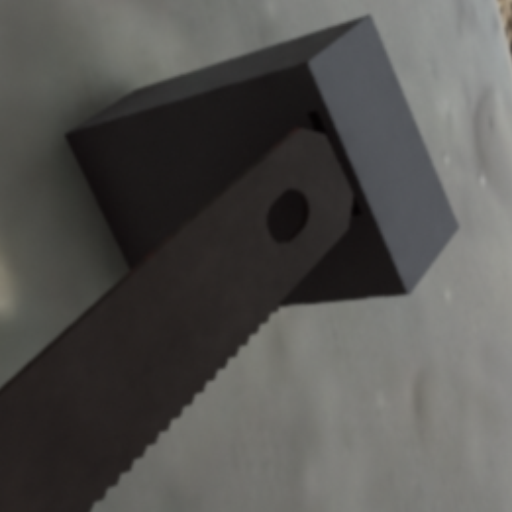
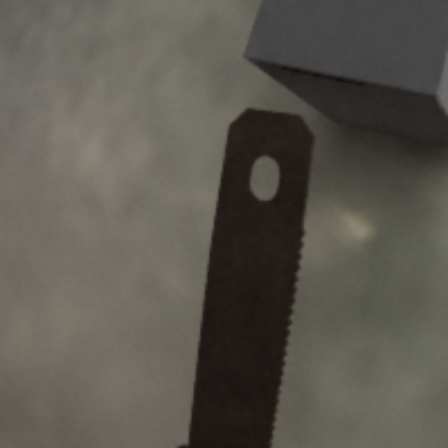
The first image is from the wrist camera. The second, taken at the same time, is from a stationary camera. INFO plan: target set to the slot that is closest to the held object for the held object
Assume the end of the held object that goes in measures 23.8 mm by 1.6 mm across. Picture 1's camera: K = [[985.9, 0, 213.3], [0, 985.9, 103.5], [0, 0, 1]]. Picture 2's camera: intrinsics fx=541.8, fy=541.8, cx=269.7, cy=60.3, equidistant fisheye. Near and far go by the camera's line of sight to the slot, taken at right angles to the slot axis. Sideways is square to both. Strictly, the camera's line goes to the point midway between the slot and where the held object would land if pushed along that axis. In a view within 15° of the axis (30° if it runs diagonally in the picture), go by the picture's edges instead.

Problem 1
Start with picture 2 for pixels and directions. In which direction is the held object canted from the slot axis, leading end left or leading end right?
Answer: Left

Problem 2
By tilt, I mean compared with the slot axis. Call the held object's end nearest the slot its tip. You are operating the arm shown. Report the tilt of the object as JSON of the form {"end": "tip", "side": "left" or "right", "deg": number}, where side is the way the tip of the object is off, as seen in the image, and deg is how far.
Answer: {"end": "tip", "side": "left", "deg": 10}

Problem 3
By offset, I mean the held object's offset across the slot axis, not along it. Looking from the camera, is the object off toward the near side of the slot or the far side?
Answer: Near side

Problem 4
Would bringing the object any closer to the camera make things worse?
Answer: Yes

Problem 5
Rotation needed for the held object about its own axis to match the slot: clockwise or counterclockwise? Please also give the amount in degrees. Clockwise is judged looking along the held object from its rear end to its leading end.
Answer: Counterclockwise, 4°

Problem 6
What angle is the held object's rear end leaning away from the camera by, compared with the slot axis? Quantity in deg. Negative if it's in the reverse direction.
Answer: +7

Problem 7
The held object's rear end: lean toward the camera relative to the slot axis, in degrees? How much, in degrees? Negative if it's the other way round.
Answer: -7
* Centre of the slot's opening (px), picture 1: (335, 164)
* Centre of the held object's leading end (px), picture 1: (336, 164)
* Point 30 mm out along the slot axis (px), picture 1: (263, 233)
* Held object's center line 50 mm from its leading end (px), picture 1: (167, 332)
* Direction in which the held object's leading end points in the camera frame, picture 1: [0.63, -0.51, 0.58]
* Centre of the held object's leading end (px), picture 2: (273, 111)
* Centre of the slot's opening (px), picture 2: (320, 75)
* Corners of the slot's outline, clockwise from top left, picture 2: (278, 66), (361, 83), (364, 86), (281, 69)
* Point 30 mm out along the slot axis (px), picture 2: (286, 183)
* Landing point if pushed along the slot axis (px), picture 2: (290, 60)
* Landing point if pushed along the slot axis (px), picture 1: (367, 135)

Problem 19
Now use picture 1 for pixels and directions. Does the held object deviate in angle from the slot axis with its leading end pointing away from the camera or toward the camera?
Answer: Toward

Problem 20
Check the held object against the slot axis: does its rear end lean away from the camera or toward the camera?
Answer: Away
